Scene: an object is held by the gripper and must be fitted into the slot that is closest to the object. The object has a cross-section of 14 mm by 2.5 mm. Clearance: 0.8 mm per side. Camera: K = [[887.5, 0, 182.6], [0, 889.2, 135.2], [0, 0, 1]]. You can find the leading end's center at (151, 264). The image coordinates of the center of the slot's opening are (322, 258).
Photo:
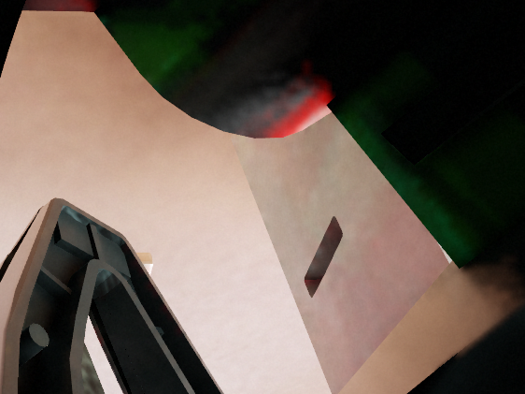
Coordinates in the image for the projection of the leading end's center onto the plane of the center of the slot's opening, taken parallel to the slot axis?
(324, 254)
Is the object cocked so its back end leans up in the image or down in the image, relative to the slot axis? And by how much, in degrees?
up, 2.9°
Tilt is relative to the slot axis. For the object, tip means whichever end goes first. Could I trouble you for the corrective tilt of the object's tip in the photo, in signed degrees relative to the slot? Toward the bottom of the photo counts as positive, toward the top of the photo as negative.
-2.9°
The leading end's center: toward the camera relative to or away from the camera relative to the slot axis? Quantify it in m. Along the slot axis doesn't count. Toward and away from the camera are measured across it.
toward, 0.0007 m
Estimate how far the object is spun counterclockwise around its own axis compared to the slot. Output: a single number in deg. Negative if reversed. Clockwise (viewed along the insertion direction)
2.1
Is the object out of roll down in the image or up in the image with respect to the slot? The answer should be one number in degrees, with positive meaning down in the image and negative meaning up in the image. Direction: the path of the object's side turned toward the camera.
-2.1
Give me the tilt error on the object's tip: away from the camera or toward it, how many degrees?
Toward the camera, 1.8°
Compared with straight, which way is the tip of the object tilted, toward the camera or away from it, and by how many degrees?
Toward the camera, 1.8°
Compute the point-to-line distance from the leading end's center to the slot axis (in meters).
0.0008 m
